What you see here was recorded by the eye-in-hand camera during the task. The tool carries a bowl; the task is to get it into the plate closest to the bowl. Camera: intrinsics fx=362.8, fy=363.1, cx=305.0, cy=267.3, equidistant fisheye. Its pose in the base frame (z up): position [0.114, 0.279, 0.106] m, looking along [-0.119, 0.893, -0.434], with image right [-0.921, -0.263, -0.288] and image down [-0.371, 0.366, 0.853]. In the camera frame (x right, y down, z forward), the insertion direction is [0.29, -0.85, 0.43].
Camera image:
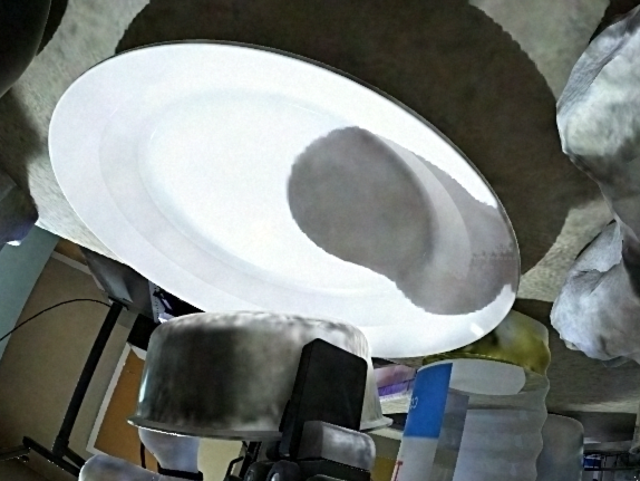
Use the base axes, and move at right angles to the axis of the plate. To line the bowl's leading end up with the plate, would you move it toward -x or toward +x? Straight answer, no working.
+x
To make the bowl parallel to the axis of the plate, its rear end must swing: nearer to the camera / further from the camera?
Nearer
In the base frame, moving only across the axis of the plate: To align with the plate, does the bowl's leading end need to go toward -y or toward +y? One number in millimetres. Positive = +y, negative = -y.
2.8
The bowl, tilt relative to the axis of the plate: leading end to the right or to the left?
Left
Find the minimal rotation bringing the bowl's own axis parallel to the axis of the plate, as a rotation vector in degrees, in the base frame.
[2, 19, 0]
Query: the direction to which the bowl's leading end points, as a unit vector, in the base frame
[0.33, -0.03, -0.94]
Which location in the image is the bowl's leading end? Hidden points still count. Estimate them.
(258, 330)
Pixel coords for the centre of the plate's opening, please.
(256, 268)
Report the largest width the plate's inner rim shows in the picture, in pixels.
487 px
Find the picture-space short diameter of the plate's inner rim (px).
257 px
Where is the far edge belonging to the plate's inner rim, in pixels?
(240, 323)
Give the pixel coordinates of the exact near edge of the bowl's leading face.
(273, 307)
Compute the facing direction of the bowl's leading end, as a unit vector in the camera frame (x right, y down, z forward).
[-0.02, -0.94, 0.34]
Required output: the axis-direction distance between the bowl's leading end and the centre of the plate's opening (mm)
28.6 mm
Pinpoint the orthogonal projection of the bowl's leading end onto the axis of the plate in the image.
(235, 323)
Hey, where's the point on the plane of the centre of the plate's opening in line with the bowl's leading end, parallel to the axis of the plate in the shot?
(278, 274)
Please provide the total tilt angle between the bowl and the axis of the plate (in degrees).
19°
